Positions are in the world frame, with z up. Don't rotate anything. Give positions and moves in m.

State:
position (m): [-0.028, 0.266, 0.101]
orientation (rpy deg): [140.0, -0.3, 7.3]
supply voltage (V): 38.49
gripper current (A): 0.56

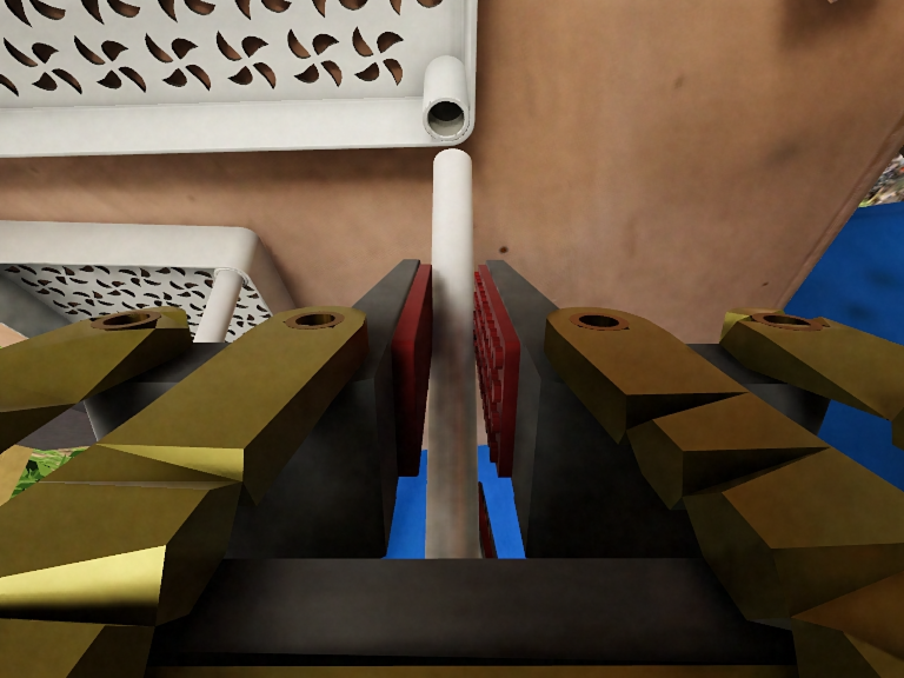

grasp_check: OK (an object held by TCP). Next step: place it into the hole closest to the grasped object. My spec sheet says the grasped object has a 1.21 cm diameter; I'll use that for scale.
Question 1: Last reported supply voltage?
38.49 V
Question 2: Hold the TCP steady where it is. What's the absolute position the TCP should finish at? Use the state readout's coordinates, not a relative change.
[-0.028, 0.266, 0.101]
